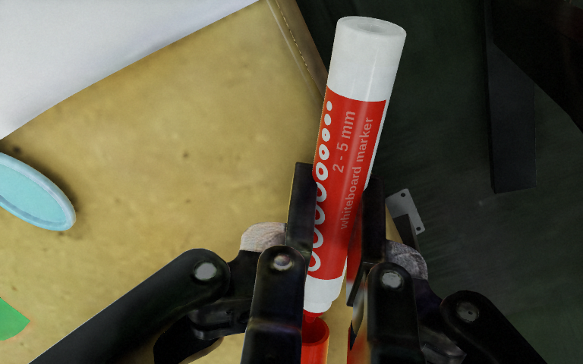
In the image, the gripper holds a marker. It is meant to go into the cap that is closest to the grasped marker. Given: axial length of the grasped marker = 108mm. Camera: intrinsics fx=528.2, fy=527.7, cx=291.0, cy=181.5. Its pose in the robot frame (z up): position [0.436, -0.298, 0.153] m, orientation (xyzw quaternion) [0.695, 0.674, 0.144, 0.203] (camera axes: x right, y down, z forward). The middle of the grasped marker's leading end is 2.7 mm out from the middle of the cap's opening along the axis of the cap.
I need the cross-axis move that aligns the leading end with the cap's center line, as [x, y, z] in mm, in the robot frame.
[-0.1, -0.6, 2.1]
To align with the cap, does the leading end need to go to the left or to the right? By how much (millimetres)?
1 mm left
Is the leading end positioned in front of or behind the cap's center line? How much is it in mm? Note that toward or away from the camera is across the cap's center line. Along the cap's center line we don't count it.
2 mm behind
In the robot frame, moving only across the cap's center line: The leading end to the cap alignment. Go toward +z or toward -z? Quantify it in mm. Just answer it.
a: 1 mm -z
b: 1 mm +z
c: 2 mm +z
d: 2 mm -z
c
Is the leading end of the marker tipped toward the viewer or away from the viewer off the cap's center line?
Away
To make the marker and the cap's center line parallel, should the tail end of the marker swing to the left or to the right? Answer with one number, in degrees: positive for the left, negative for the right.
4
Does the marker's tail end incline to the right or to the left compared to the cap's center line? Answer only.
Right
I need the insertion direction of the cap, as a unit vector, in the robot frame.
[0.99, -0.12, 0.00]
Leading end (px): (309, 319)
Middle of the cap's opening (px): (307, 329)
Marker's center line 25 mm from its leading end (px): (320, 267)
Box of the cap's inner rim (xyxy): [288, 316, 325, 343]
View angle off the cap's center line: 46°
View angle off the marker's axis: 45°
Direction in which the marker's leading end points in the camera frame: [-0.13, 0.85, 0.51]
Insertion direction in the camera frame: [-0.07, 0.87, 0.48]
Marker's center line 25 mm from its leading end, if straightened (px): (316, 265)
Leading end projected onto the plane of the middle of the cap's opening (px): (309, 325)
